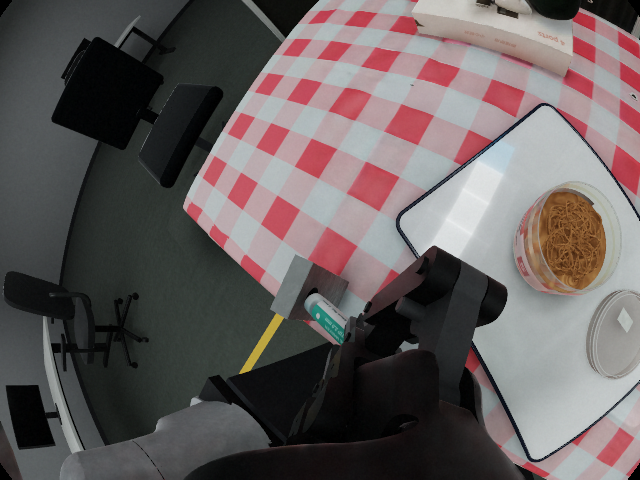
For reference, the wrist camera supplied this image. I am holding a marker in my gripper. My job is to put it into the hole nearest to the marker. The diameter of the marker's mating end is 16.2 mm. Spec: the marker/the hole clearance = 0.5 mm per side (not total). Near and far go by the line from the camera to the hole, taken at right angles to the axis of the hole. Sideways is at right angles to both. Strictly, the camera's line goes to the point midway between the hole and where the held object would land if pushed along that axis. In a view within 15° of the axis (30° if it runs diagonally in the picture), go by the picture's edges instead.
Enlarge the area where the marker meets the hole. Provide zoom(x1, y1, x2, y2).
zoom(270, 240, 380, 350)
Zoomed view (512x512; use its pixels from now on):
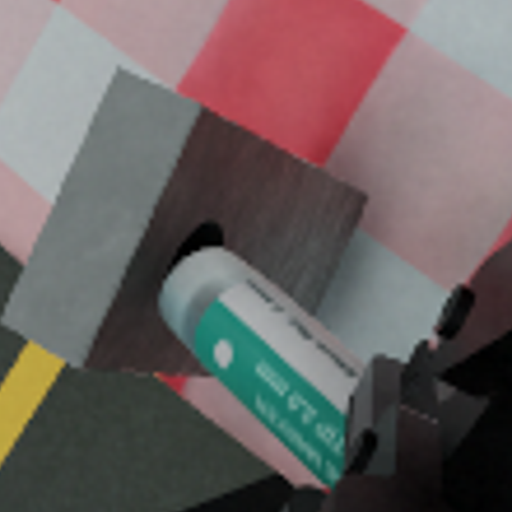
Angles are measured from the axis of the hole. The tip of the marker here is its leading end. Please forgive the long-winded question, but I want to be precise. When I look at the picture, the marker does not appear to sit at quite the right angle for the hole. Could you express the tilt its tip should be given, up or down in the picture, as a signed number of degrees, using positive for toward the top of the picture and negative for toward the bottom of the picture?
-12°
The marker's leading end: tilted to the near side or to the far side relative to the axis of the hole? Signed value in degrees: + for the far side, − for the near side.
19
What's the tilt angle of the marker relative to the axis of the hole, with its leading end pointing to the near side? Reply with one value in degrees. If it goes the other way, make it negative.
-19
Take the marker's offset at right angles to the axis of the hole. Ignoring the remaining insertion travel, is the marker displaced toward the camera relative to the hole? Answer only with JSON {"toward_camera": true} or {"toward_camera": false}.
{"toward_camera": true}
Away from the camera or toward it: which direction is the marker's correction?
Away from the camera.
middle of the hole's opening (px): (193, 267)
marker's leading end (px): (197, 285)
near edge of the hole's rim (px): (173, 257)
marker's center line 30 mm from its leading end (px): (310, 391)
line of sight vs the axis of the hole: 65°
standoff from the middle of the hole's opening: 6 mm
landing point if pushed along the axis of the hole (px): (169, 271)
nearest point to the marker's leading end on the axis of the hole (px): (221, 281)
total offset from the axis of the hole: 8 mm
